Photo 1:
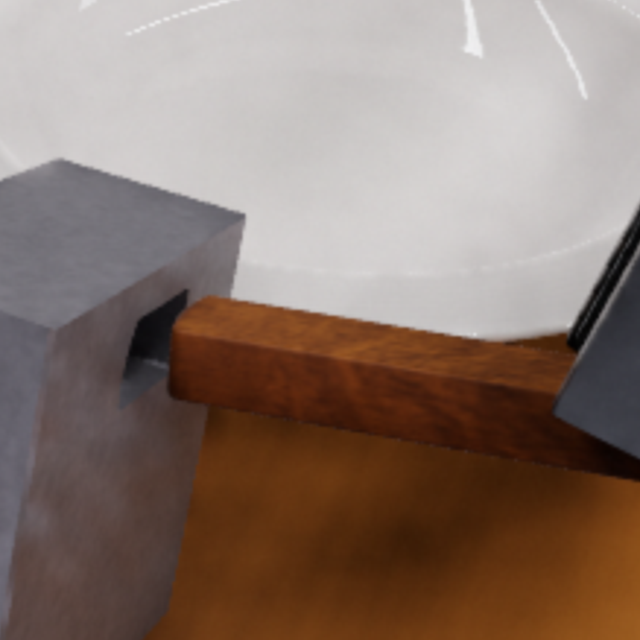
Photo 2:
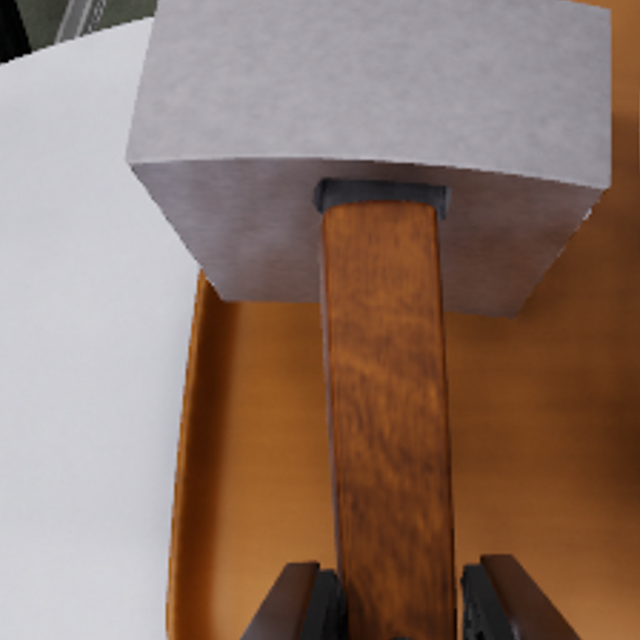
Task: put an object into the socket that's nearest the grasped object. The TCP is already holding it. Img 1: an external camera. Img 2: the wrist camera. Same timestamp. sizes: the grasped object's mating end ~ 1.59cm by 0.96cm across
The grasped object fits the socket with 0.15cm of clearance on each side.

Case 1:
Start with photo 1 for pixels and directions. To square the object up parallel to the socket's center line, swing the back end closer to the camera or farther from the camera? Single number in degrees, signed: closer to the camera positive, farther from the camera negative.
4

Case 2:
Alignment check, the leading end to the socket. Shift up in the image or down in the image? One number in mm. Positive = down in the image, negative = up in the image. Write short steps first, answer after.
Leading end at (177, 344), socket at (154, 348)
Gap along the axis ≈ 3.3 mm
Pushed straight in, it lands at (155, 336)
Its miss has a component of 11.7 px up in the image
Scale that way ≈ 7.54 px/mm
Offset = 11.7 / 7.54 = 1.6 mm
Answer: 1.6

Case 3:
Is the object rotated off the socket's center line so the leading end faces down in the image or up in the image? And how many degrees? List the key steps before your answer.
Leading end at (177, 344)
30 mm back along its center line: (404, 383)
If it were straight, that would be at (394, 417)
The difference has a component of 36.2 px up in the image
At about 7.98 px/mm, that's 36.2 / 7.98 = 4.5 mm
Its back end leans asin(4.5 / 30) = 9° that way, so its leading end points down in the image
Answer: 9 degrees down

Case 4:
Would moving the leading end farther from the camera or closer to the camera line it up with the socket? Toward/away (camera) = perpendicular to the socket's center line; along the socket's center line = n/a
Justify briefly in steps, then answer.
Photo 1: leading end at (177, 344), socket at (154, 348)
Photo 2: leading end at (375, 214), socket at (380, 199)
Let g be the gap along the axis, d the offset away from photo 1's camera, and s the offset downward in photo 1
s ≈ -1.6 mm
In photo 1 it looks 2.8 mm out along the axis: 0.95 g + 0.33 d = 2.8
In photo 2 it looks -0.4 mm across the axis (right is positive): 0.93 d - 0.38 s = -0.4
Solving: g = 3.3 mm, d = -1.1 mm
Answer: Farther

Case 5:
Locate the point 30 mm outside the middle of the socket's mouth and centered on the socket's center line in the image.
(366, 421)

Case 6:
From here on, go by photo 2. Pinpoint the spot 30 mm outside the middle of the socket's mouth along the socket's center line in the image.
(362, 400)

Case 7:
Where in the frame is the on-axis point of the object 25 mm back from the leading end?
(384, 380)

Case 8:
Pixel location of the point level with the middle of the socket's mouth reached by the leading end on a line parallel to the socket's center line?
(377, 193)

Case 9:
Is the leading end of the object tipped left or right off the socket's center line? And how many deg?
7 degrees left

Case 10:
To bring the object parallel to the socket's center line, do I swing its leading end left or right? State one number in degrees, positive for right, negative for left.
7
